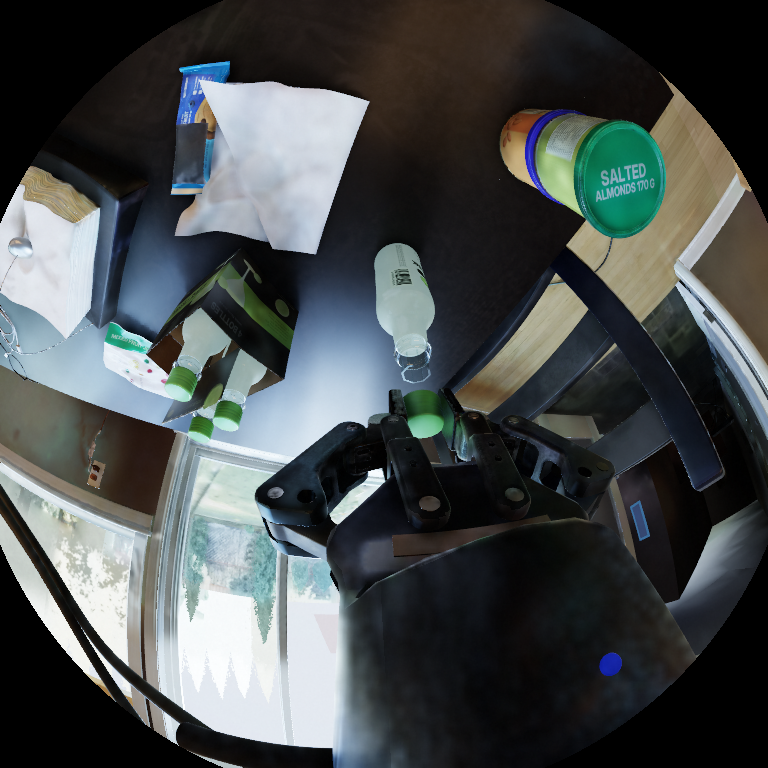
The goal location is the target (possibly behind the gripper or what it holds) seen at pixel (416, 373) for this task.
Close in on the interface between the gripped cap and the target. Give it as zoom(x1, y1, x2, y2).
zoom(370, 340, 490, 460)
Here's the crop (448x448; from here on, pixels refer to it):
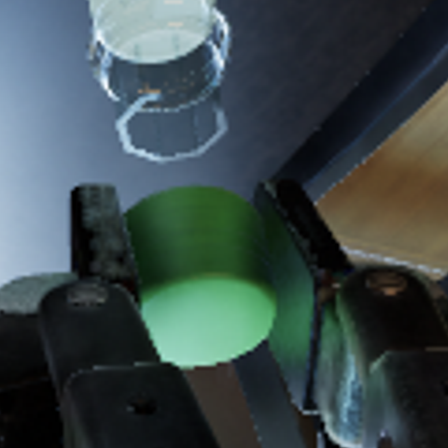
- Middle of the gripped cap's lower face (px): (186, 236)
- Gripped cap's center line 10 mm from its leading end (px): (194, 285)
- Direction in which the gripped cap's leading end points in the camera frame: [-0.04, -0.72, 0.70]
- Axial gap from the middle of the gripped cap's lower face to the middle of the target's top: 26.0 mm
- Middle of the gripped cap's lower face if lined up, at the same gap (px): (191, 246)
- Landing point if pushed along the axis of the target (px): (167, 115)
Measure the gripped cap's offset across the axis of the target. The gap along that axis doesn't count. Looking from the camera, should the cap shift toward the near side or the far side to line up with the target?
Far side
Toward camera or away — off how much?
3.3 mm toward the camera.
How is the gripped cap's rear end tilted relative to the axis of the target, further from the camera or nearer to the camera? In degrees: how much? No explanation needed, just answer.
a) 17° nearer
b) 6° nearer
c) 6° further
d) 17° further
b
